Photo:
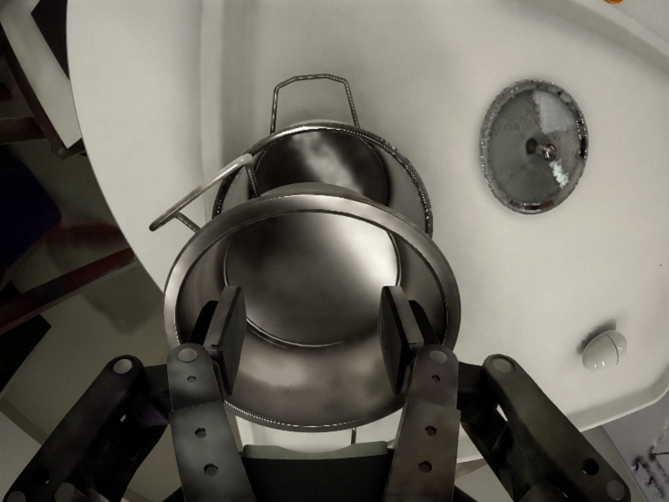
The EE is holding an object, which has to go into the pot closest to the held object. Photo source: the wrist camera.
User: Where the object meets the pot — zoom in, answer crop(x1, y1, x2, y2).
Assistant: crop(100, 30, 510, 440)
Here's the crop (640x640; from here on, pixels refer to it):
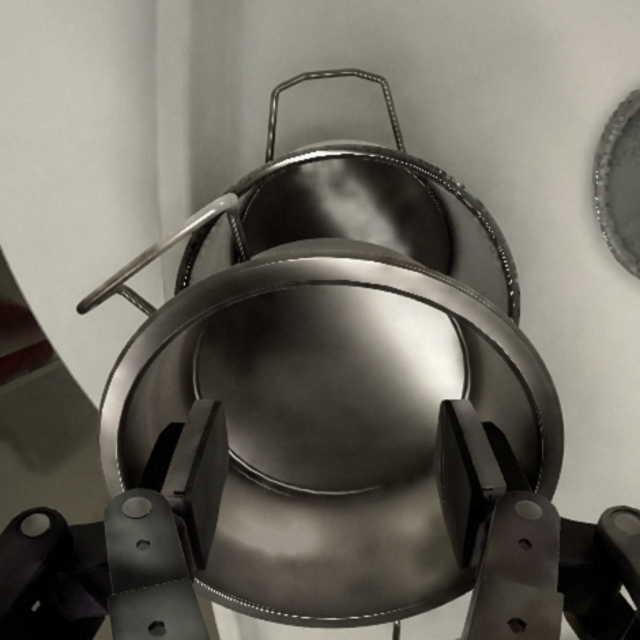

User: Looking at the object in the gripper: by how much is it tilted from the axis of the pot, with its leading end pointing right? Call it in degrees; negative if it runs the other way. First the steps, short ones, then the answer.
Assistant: Leading end at (331, 385)
50 mm back along its center line: (330, 508)
If it were straight, that would be at (332, 510)
The difference has a component of 1.4 px left
At about 5.0 px/mm, that's 1.4 / 5.0 = 0.3 mm
Its tail end leans asin(0.3 / 50) = 0° that way
=> 0

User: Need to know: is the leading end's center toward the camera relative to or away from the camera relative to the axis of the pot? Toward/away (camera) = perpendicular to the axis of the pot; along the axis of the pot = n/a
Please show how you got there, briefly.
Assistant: Leading end at (331, 385), pot at (347, 326)
Gap along the axis ≈ 2.8 mm
Pushed straight in, it lands at (330, 380)
Its miss has a component of 53.1 px away from the camera
Scale that way ≈ 3.23 px/mm
Offset = 53.1 / 3.23 = 16.4 mm
=> away
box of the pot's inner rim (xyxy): [186, 158, 509, 458]
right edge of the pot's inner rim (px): (509, 322)
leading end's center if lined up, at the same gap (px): (348, 331)
